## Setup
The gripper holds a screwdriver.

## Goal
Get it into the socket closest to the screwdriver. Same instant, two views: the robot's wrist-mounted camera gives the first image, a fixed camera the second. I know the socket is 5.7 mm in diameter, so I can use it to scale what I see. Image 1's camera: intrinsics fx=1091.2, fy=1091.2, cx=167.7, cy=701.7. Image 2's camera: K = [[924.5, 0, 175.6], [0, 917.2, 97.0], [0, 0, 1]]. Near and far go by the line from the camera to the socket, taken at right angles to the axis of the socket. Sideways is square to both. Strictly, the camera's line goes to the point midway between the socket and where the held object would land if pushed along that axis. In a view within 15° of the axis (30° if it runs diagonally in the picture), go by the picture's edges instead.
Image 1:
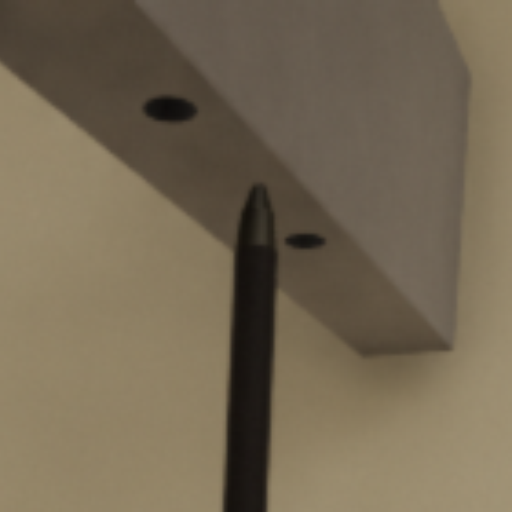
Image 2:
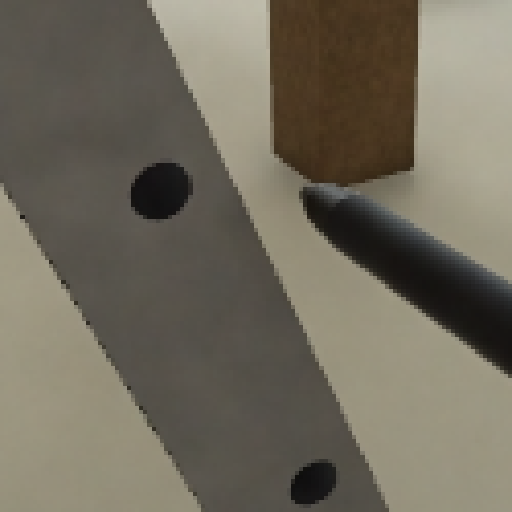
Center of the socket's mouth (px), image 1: (170,109)
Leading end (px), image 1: (259,186)
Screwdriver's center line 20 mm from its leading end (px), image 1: (250,379)
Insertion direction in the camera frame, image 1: [0.05, -1.00, -0.06]
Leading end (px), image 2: (307,193)
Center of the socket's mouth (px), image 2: (161,191)
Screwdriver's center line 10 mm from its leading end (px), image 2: (373,237)
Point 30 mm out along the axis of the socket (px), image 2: (333,396)
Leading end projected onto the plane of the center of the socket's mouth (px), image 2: (262,155)
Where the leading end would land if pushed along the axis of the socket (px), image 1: (263,102)
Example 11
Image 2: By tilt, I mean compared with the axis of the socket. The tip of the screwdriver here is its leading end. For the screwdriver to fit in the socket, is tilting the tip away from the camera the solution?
No
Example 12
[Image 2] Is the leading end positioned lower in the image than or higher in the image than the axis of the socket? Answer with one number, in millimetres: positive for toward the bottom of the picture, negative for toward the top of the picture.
-9
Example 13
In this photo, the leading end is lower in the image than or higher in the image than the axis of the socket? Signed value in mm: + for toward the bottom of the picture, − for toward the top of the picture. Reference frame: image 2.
-9
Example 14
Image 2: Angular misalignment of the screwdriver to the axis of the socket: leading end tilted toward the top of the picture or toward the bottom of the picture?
Down
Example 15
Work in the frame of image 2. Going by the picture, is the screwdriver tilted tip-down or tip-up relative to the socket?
tip-down
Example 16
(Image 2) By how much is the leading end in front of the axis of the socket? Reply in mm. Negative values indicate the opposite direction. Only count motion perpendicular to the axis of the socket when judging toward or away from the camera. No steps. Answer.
-5
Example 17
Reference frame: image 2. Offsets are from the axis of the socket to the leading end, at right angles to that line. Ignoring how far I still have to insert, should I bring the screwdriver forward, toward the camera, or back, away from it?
I should bring it forward.
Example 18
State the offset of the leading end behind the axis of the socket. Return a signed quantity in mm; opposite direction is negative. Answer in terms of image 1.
-2
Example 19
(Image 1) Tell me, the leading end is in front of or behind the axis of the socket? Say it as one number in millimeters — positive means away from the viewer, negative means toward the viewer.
-2
